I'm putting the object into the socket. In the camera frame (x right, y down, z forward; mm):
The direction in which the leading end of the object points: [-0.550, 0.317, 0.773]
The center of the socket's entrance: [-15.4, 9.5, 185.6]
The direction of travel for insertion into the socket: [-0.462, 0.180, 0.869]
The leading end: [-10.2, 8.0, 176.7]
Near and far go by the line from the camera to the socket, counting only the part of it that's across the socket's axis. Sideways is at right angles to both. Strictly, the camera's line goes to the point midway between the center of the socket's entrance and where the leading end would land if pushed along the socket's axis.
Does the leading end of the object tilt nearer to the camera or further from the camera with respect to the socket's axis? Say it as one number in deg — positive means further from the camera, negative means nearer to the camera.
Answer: -9

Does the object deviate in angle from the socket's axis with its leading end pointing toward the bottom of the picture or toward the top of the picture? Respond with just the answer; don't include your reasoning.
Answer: Down

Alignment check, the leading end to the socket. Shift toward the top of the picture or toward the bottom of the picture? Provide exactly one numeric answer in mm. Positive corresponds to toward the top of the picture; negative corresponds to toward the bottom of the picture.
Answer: 0.5

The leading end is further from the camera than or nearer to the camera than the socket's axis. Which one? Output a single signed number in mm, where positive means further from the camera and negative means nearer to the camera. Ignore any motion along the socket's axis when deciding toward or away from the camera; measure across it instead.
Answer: 0.3
